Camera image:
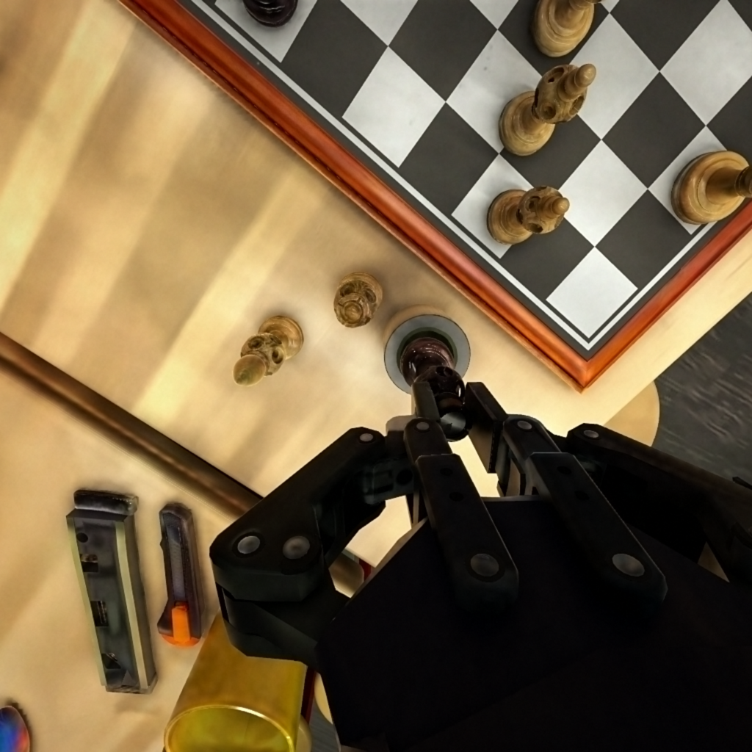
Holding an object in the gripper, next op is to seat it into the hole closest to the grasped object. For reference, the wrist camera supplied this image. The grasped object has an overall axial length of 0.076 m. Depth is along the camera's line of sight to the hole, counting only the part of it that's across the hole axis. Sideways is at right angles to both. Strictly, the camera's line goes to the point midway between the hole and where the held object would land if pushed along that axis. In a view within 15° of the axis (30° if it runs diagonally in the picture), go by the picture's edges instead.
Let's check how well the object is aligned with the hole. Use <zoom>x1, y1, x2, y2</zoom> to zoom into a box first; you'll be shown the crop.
<zoom>370, 290, 520, 440</zoom>
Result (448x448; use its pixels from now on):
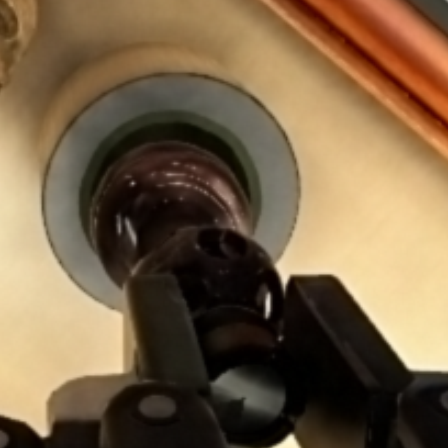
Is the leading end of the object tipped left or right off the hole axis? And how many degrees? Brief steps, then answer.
Leading end at [167, 216]
50 mm back along its center line: [214, 313]
If it were straight, that would be at [207, 311]
The difference has a component of 5.6 px right
At about 6.56 px/mm, that's 5.6 / 6.56 = 0.9 mm
Its rear end leans asin(0.9 / 50) = 1° that way, so its leading end points left
So: 1° left
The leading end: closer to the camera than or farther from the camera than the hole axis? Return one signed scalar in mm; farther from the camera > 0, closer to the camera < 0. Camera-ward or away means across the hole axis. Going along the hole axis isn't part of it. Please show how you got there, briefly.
Leading end at [167, 216], hole at [171, 201]
Gap along the axis ≈ 6.4 mm
Pushed straight in, it lands at [163, 207]
Its miss has a component of 2.0 px farther from the camera
Scale that way ≈ 4.75 px/mm
Offset = 2.0 / 4.75 = 0.4 mm
So: 0.4
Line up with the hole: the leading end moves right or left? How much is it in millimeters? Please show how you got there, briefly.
Leading end at [167, 216], hole at [171, 201]
Gap along the axis ≈ 6.4 mm
Pushed straight in, it lands at [163, 207]
Its miss has a component of 9.3 px left
Scale that way ≈ 5.04 px/mm
Offset = 9.3 / 5.04 = 1.8 mm
So: 1.8 mm right
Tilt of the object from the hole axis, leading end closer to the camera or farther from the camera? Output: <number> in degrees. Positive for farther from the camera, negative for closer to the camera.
-1
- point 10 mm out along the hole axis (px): [177, 216]
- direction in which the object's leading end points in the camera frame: [-0.02, -0.33, 0.94]
